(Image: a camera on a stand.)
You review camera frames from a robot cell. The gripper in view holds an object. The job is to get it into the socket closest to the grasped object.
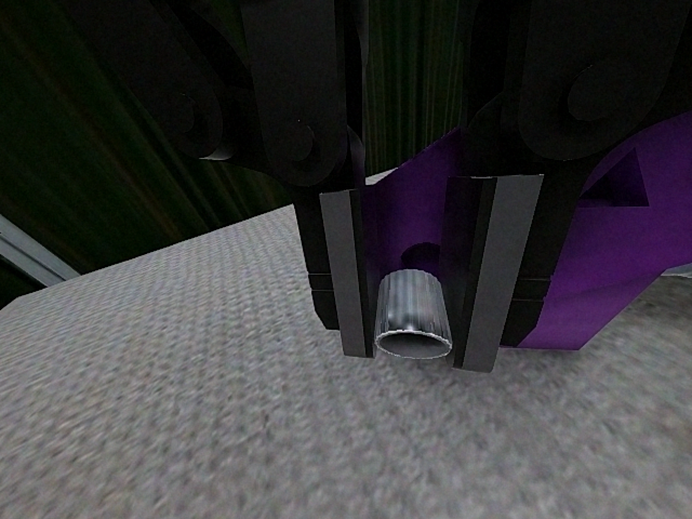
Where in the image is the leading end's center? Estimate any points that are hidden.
(408, 285)

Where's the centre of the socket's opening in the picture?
(424, 266)

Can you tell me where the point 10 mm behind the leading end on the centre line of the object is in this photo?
(410, 321)

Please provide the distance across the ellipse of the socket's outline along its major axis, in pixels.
54

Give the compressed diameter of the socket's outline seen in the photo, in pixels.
45

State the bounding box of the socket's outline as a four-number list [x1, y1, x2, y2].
[398, 242, 452, 287]

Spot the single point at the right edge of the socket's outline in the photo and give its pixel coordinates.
(452, 265)

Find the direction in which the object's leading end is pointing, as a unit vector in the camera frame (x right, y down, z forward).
[0.17, -0.74, 0.65]

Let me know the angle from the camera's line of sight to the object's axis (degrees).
55

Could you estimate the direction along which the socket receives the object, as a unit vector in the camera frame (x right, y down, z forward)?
[0.29, -0.44, 0.85]

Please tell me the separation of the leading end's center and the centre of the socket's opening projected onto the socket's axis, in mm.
16.7

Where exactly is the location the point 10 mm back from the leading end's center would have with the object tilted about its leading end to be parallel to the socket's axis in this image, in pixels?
(407, 310)

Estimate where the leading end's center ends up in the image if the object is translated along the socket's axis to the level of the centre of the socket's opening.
(410, 258)

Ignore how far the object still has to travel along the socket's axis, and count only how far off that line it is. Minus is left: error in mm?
-4.5 mm

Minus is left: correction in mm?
4.5 mm

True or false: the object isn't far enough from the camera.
True

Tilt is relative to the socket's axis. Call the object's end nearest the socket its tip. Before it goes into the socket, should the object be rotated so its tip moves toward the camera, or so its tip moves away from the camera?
It should be rotated so its tip moves away from the camera.

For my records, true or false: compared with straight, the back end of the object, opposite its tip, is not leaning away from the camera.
False

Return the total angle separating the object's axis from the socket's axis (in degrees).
22
